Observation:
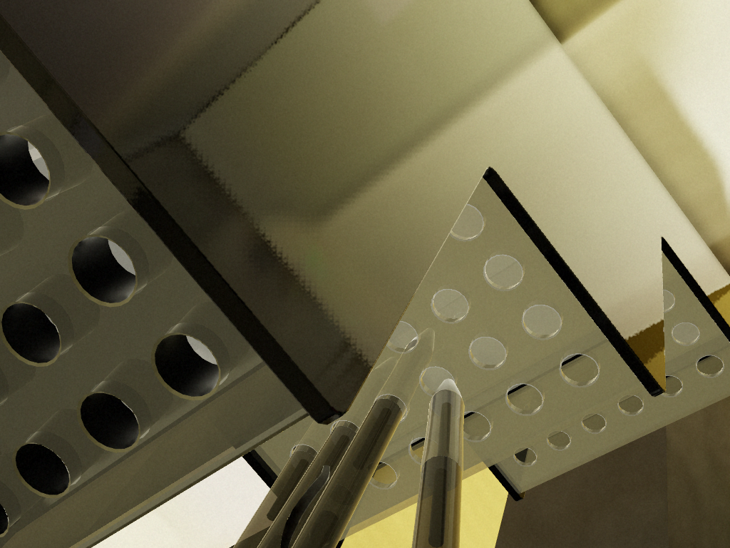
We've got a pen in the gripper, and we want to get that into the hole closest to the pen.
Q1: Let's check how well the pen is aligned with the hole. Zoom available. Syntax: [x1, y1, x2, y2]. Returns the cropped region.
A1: [410, 320, 520, 430]
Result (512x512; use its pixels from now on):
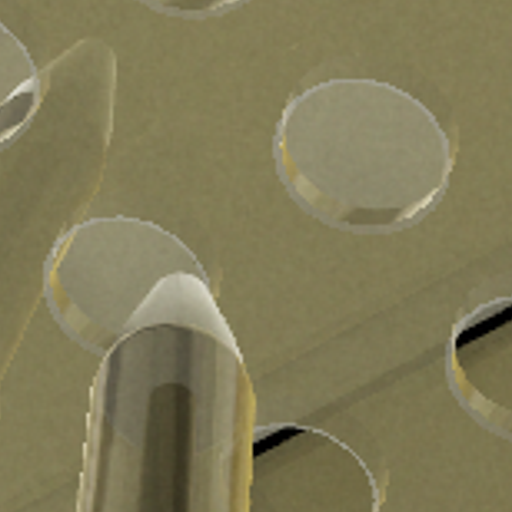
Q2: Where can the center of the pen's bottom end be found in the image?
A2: (181, 291)
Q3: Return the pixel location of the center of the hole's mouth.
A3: (126, 290)
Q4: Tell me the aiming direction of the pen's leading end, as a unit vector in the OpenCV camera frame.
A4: [0.13, -0.31, 0.94]
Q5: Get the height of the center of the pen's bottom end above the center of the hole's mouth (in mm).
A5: 2.3
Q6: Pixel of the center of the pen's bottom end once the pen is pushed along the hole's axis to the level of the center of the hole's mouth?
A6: (188, 275)
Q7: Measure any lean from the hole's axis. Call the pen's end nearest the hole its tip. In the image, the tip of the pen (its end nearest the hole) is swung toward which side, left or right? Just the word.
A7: left
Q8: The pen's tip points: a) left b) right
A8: a
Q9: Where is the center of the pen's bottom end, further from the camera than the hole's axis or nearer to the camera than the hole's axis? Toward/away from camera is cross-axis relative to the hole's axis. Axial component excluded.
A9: Nearer
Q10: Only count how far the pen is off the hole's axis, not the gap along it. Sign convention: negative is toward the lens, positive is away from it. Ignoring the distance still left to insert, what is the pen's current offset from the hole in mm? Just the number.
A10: -3.2
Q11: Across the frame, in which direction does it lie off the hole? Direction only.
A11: right
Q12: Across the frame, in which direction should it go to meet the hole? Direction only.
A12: left
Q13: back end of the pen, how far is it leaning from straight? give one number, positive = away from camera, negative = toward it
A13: -9°
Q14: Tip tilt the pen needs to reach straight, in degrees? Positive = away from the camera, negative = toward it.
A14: -9°
